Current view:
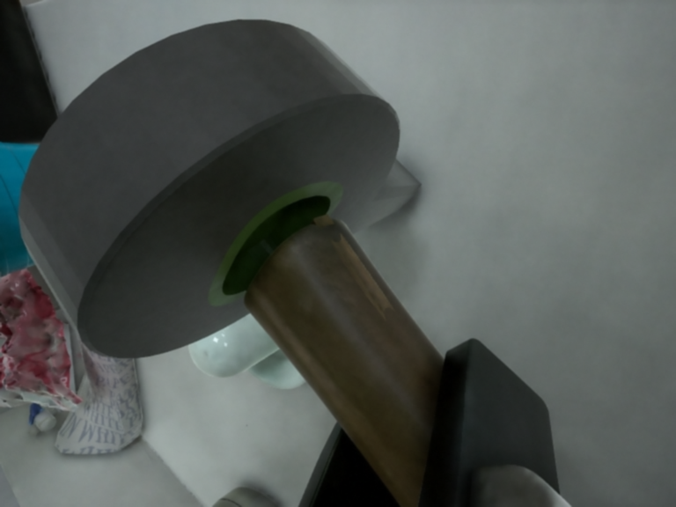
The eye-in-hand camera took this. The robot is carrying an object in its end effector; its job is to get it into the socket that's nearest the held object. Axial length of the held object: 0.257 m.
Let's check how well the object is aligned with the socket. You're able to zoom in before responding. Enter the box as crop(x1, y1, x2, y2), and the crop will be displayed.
crop(180, 140, 520, 480)
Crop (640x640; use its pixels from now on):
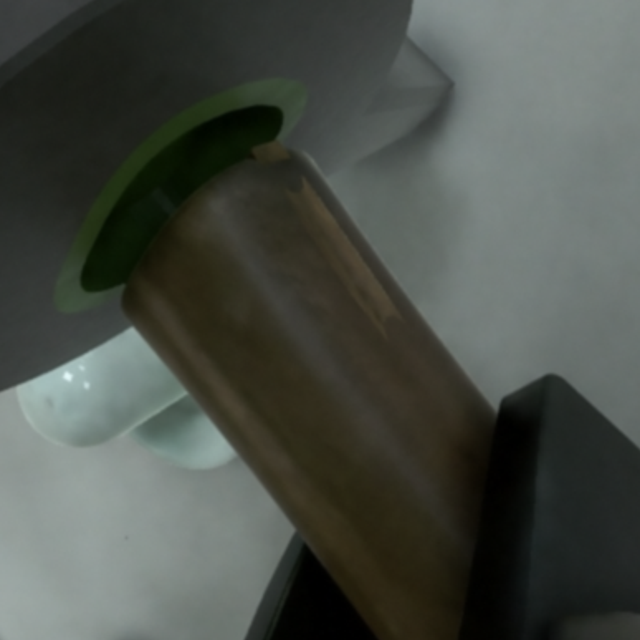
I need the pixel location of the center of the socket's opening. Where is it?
(184, 204)
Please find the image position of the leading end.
(206, 223)
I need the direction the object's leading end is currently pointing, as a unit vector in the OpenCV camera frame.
[-0.63, -0.75, 0.21]
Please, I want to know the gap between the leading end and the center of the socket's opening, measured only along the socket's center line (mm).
3.2
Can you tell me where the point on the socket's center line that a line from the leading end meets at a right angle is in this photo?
(199, 221)
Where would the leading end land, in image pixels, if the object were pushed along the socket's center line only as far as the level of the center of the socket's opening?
(192, 206)
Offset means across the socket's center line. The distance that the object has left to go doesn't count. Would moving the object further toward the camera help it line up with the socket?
Yes
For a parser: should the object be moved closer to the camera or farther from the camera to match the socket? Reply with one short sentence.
It should be moved closer to the camera.
